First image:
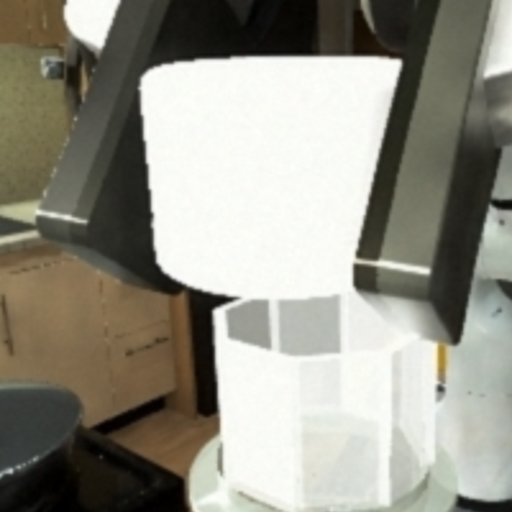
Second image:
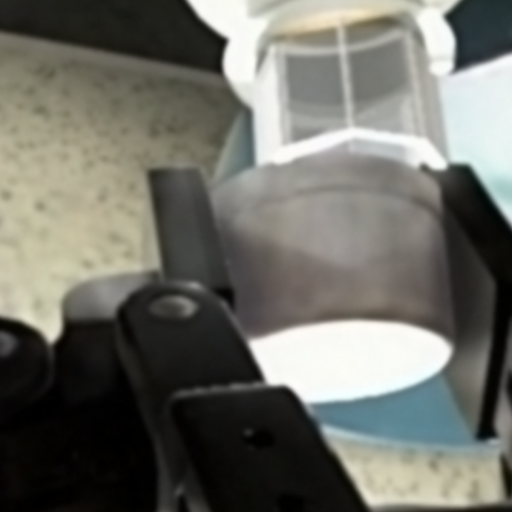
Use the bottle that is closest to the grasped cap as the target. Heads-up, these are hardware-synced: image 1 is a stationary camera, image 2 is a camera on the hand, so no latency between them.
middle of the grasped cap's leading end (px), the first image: (290, 251)
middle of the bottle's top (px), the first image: (321, 316)
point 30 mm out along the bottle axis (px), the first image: (316, 42)
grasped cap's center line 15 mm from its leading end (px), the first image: (283, 128)
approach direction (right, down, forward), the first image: [0.01, 0.96, 0.30]
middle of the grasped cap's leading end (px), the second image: (319, 205)
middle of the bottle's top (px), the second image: (355, 184)
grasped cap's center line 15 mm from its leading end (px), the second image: (329, 313)
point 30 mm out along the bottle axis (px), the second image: (373, 388)
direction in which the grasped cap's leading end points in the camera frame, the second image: [-0.02, -0.92, 0.38]
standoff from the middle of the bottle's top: 6 mm
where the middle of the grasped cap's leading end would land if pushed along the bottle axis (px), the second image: (316, 166)
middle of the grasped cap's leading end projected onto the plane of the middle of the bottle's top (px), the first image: (292, 298)

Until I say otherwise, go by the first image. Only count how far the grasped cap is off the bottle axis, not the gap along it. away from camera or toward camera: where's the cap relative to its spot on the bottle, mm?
away from camera, 7 mm

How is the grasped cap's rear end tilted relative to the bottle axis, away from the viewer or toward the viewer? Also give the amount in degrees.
7° toward

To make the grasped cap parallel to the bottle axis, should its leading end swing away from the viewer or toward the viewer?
toward

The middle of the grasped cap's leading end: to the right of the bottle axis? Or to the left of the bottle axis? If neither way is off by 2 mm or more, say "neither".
left

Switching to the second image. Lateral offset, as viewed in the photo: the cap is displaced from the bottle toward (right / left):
Left

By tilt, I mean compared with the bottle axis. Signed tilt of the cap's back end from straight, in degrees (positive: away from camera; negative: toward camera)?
+7°
